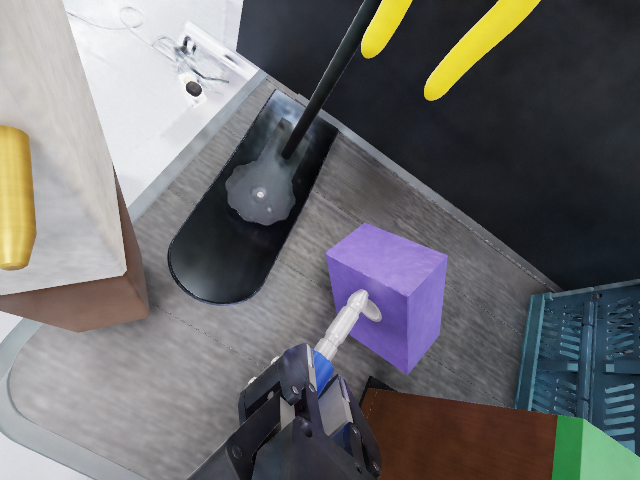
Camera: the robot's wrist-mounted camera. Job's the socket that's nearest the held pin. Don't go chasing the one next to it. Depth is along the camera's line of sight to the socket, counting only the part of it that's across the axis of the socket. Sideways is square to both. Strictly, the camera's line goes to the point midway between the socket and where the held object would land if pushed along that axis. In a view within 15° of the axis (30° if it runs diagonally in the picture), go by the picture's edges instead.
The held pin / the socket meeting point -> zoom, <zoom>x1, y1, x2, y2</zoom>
<zoom>270, 260, 380, 370</zoom>
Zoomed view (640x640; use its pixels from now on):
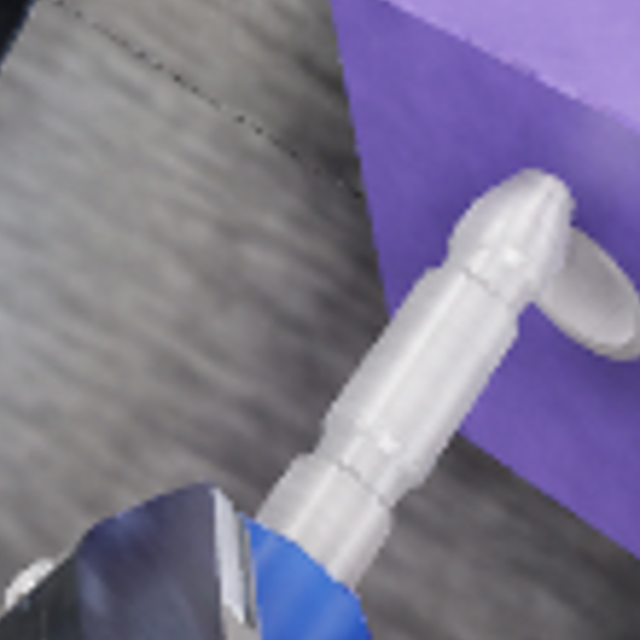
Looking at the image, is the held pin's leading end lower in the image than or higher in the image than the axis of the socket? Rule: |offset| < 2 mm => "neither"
higher
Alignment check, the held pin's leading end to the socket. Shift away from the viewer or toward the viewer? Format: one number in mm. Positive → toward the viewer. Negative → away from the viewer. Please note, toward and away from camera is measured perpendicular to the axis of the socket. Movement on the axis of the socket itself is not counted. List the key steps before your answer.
Leading end at (547,189), socket at (576,286)
Gap along the axis ≈ 2.3 mm
Pushed straight in, it lands at (559,177)
Its miss has a component of 62.7 px toward the viewer
Scale that way ≈ 4.14 px/mm
Offset = 62.7 / 4.14 = 15.1 mm
Answer: -15.1
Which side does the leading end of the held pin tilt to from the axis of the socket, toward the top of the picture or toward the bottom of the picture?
up
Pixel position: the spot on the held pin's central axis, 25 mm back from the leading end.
(436,355)
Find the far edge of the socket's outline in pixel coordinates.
(551,308)
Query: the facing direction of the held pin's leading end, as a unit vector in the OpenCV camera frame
[0.55, -0.63, 0.54]
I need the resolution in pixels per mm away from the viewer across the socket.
3.9
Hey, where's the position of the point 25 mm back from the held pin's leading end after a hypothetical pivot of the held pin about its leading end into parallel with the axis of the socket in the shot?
(401,325)
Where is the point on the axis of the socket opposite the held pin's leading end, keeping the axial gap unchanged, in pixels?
(564,298)
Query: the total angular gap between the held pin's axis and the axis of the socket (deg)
11
